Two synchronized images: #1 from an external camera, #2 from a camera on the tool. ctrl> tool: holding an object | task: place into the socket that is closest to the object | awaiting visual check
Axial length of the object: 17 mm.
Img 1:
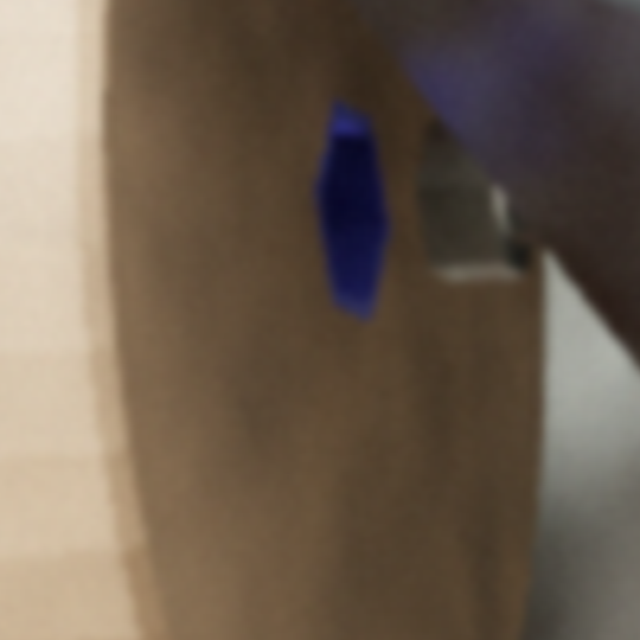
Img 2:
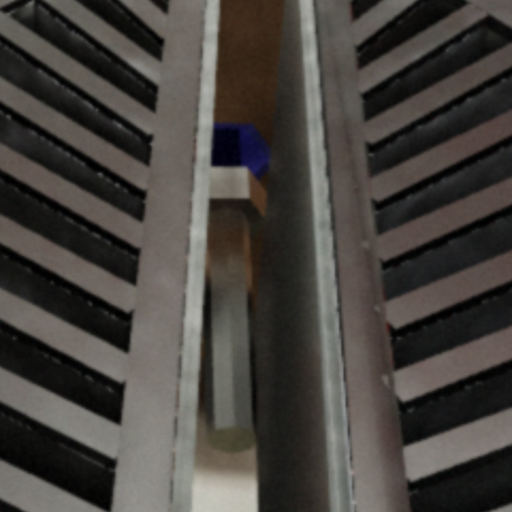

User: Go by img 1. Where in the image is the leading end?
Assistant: [439, 200]
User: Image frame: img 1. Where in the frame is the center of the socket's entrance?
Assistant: [353, 210]
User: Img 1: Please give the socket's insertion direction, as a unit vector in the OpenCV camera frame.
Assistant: [-0.96, 0.05, 0.28]
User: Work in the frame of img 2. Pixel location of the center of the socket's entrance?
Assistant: [218, 158]
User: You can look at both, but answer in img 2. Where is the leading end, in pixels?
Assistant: [223, 191]
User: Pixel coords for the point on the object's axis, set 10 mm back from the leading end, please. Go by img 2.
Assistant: [228, 329]
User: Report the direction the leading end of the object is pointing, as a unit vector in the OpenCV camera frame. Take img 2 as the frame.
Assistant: [0.00, -0.77, 0.64]
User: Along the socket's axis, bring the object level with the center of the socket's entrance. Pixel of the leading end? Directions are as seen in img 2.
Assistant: [222, 158]
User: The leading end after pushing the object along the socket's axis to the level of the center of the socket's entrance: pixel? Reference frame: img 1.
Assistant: [354, 204]
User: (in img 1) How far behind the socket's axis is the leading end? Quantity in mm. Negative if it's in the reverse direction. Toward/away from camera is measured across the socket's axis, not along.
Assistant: +0.1
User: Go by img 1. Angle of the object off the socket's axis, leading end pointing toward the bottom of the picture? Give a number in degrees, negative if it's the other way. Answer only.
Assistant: -0.6
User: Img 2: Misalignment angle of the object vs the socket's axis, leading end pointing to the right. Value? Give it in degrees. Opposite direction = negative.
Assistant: 0.0
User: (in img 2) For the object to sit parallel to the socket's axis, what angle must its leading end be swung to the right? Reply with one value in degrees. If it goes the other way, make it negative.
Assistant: 0.0
